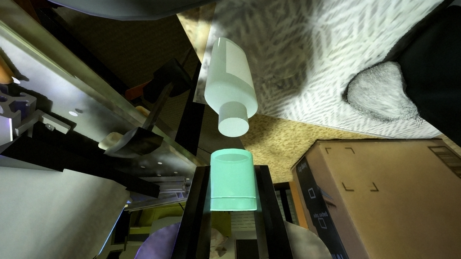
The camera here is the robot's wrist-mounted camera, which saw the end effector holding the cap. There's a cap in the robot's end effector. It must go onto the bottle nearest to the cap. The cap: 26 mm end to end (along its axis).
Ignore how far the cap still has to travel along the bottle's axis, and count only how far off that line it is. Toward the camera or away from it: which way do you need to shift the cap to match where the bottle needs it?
Toward
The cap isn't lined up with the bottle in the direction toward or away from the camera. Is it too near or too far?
Too far
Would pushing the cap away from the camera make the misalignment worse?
Yes
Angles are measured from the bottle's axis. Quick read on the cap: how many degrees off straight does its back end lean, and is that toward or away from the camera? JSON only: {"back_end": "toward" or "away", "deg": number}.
{"back_end": "away", "deg": 10}
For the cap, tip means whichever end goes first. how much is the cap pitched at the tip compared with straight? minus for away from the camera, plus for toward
+10°
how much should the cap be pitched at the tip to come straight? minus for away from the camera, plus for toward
-10°
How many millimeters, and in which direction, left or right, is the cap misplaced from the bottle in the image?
1.6 mm, left
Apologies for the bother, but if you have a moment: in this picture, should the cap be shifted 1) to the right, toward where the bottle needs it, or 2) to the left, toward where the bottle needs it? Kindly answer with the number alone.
1
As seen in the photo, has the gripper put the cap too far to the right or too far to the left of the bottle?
It has put it too far to the left.
